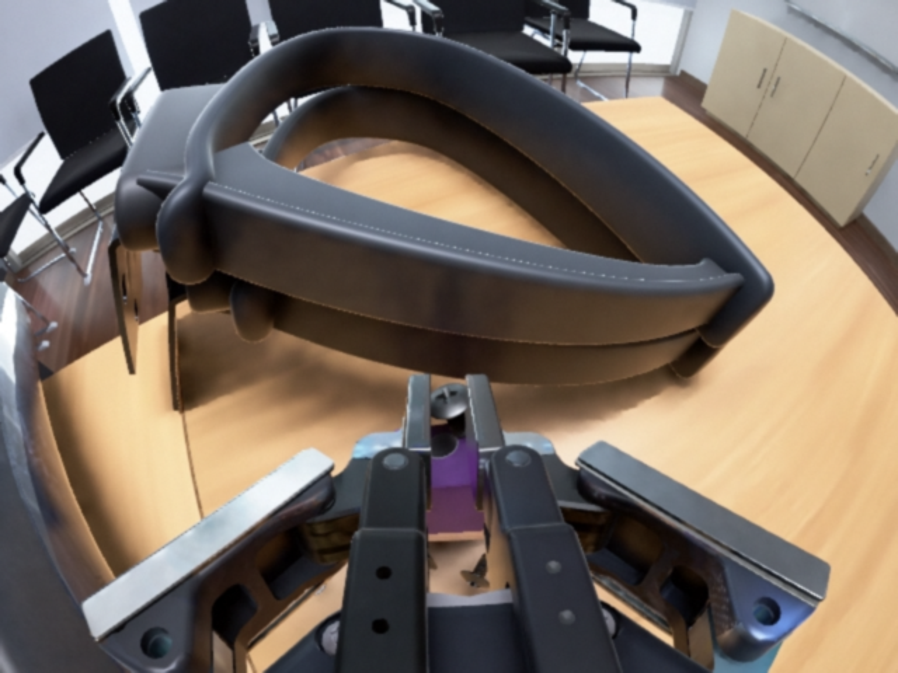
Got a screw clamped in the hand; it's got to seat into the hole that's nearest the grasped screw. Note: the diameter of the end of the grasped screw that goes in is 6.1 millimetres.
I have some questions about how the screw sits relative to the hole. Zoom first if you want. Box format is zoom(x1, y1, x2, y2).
zoom(410, 340, 560, 490)
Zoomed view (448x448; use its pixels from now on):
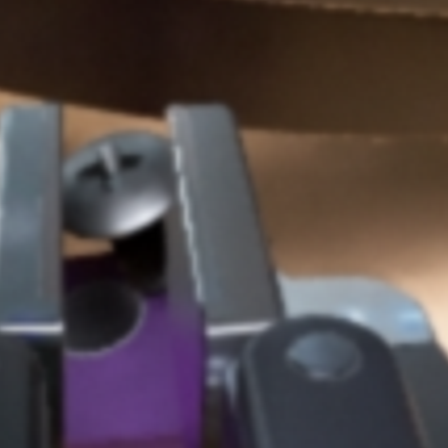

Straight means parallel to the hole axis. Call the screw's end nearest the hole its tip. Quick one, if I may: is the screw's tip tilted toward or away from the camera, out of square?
Away

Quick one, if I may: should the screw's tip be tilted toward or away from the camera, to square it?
Toward
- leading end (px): (156, 279)
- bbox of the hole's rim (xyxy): [49, 282, 141, 353]
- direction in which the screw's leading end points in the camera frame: [0.28, 0.78, 0.57]
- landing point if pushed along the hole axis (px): (161, 292)
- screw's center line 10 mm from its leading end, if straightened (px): (131, 215)
